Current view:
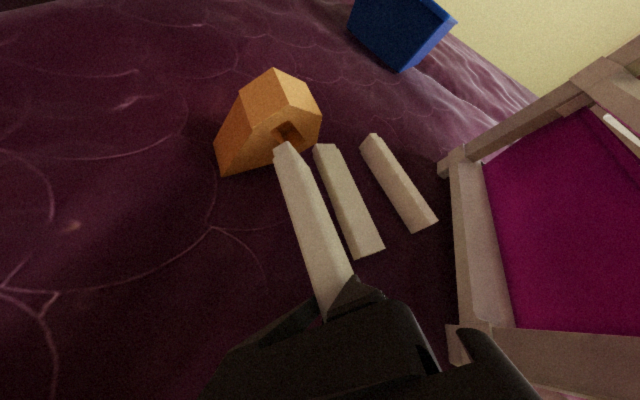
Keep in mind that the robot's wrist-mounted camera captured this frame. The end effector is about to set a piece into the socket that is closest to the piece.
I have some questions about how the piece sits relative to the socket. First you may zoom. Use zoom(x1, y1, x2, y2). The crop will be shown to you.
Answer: zoom(160, 60, 460, 360)
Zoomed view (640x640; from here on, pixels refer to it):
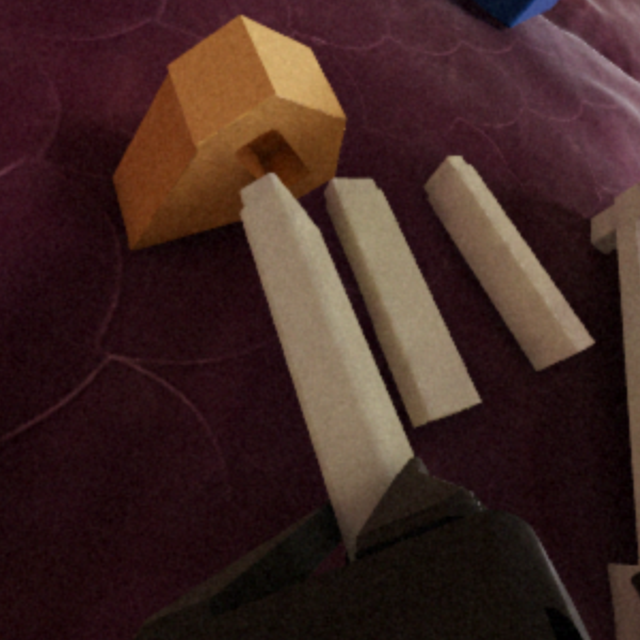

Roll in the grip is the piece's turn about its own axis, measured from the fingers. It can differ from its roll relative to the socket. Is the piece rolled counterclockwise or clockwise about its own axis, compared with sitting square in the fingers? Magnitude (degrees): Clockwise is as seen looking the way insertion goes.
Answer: 1° clockwise

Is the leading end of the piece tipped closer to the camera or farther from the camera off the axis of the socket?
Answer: Farther

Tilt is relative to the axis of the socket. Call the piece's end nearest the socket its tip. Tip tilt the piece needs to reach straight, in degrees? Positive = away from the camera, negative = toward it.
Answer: -7°

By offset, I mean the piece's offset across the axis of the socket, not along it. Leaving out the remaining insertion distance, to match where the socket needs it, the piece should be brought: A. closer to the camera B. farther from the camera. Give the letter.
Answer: B

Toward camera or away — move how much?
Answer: 6.9 mm away from the camera.

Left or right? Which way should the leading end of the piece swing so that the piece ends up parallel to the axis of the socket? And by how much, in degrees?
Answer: 1° left
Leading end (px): [275, 204]
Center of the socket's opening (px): [274, 164]
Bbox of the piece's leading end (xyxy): [237, 170, 308, 232]
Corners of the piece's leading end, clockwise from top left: [237, 191], [272, 170], [308, 215], [278, 232]
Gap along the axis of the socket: 25.0 mm
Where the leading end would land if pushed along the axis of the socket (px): [257, 159]
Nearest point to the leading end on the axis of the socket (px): [292, 207]
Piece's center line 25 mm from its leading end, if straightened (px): [295, 252]
